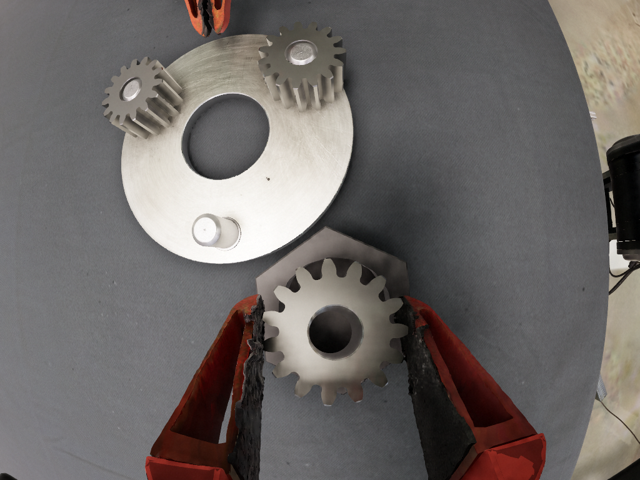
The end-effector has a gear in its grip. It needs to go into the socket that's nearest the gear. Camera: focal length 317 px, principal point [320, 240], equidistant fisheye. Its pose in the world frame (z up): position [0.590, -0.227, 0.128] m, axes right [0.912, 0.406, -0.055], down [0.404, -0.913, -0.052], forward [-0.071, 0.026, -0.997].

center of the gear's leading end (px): [330, 332]
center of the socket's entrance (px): [335, 314]
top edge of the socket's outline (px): [335, 257]
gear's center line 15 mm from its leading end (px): [333, 332]
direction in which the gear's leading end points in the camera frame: [-0.03, 0.28, 0.96]
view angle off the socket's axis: 11°
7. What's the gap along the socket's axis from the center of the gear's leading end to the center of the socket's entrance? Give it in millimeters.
Hard to tell when looking along the axis: about 5 to 18 mm. A look from the side would settle it.
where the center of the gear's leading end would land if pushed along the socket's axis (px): [331, 326]
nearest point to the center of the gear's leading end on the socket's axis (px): [334, 319]
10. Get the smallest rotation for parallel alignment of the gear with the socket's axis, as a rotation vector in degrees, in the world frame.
[14, 1, 0]
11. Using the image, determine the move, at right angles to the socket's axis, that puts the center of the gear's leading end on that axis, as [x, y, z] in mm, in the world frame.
[-0.4, 4.8, 0.0]
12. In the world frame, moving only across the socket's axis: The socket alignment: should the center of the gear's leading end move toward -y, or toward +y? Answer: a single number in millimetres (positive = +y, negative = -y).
4.8
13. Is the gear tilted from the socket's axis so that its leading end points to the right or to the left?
left
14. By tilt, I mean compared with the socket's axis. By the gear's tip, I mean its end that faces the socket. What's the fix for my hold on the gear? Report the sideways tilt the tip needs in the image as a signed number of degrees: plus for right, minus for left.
4°
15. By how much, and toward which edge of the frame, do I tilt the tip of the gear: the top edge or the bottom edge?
13° toward the top edge
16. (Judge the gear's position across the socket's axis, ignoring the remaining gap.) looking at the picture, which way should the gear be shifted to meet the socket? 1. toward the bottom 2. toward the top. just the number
2
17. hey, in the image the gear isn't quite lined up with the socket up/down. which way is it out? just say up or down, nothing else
down
